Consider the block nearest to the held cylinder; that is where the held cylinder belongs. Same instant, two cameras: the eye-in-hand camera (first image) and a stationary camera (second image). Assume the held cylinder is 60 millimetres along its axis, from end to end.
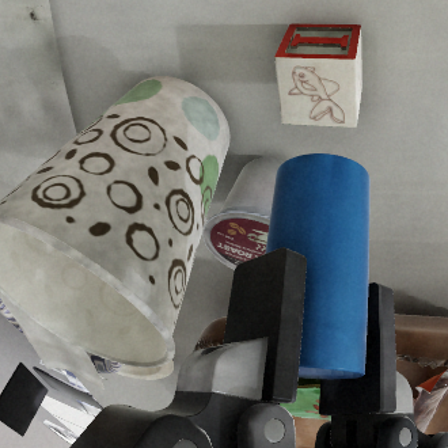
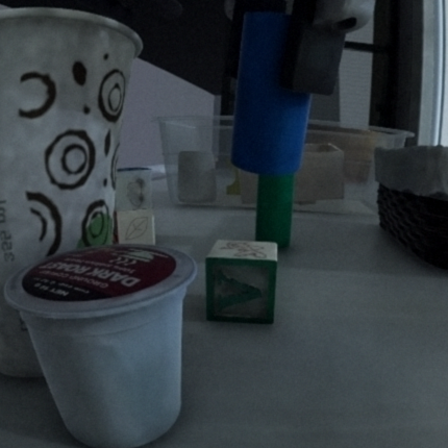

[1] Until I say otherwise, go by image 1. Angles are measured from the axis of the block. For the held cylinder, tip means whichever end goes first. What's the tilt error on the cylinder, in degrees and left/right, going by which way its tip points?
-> 7° left
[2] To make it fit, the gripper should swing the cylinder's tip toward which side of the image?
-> Right
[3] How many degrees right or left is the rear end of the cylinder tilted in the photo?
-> 7° right.
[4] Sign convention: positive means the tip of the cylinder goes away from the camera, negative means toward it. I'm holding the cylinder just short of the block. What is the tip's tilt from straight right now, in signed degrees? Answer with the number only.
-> -15
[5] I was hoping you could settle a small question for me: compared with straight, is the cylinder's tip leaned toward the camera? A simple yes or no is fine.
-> Yes
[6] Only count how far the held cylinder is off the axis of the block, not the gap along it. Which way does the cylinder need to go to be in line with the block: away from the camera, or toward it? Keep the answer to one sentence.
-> It needs to go toward the camera.
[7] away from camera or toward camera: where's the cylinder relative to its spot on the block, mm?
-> away from camera, 4 mm
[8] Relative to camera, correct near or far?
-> Near
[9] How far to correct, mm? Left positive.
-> 9 mm
